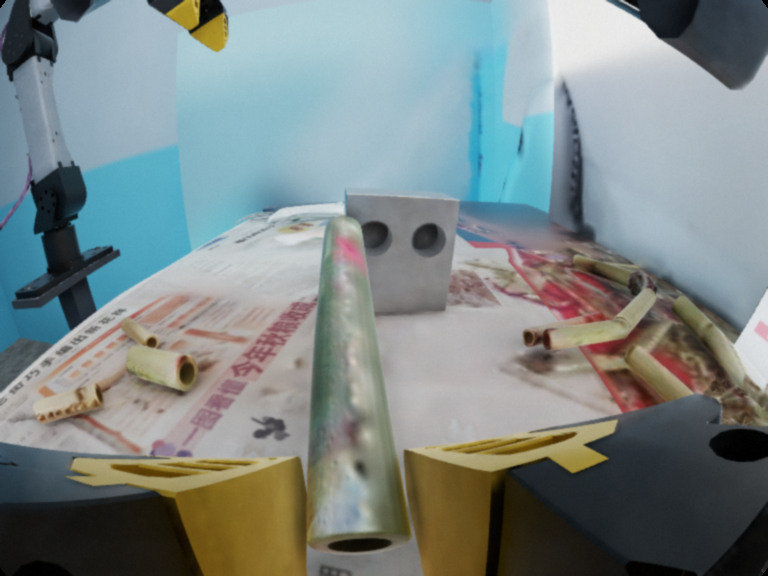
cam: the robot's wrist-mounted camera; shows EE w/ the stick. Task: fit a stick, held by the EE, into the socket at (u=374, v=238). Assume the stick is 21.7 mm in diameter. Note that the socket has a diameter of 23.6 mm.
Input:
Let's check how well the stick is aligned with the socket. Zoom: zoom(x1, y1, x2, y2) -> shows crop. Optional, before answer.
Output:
zoom(260, 170, 410, 320)
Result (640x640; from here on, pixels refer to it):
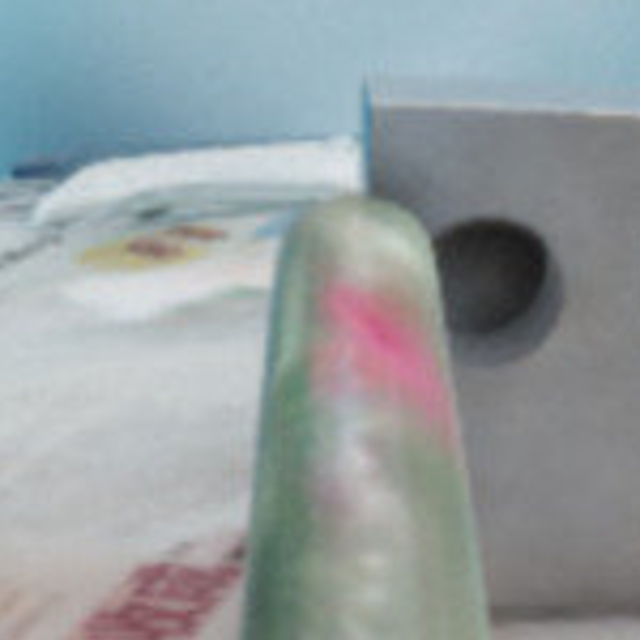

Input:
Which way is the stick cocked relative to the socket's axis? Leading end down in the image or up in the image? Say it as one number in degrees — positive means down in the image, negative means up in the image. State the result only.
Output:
-9

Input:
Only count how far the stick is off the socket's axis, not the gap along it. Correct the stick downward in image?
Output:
Yes

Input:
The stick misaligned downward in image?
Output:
No

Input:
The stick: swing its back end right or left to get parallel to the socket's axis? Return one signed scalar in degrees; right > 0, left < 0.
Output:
1
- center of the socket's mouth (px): (486, 293)
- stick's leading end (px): (354, 267)
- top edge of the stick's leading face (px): (352, 192)
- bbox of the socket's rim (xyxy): [408, 217, 564, 368]
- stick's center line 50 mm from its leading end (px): (358, 449)
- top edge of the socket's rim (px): (485, 216)
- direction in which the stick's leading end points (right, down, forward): [-0.12, -0.53, 0.84]
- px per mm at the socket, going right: 6.6
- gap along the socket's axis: 15.4 mm
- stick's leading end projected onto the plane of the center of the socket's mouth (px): (353, 244)
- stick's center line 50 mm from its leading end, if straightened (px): (363, 377)
